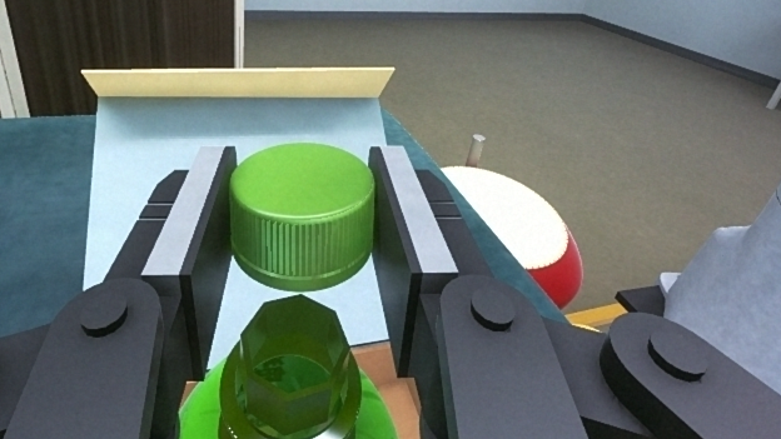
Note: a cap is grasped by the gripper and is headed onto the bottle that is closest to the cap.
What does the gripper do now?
Tilt the cap's rear end 4° to the right and 5° nearer to the camera, pivoting on its lower end. Move the cap 0.0068 m nearer to the camera. Then push it straight on.
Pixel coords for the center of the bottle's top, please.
[295, 341]
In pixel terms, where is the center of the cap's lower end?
[302, 237]
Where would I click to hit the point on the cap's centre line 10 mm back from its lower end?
[302, 197]
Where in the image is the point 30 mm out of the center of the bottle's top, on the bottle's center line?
[304, 240]
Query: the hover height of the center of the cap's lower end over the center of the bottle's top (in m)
0.0242
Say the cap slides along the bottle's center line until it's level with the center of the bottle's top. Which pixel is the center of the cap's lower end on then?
[295, 313]
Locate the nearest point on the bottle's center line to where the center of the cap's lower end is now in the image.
[302, 262]
